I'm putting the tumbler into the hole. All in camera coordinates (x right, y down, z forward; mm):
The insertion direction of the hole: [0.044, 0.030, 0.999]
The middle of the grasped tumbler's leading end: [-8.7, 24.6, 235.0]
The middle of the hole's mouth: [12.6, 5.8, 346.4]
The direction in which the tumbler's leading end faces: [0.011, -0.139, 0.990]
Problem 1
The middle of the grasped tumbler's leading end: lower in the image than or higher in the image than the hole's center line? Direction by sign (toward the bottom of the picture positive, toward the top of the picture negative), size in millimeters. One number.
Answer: 22.1
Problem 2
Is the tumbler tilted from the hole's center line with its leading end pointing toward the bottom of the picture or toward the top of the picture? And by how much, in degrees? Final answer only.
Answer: Up, 9.7°
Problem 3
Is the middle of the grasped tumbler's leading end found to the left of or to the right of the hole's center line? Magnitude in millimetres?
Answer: Left, 16.3 mm
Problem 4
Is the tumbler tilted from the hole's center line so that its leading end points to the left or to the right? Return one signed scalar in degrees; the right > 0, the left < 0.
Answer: -1.9
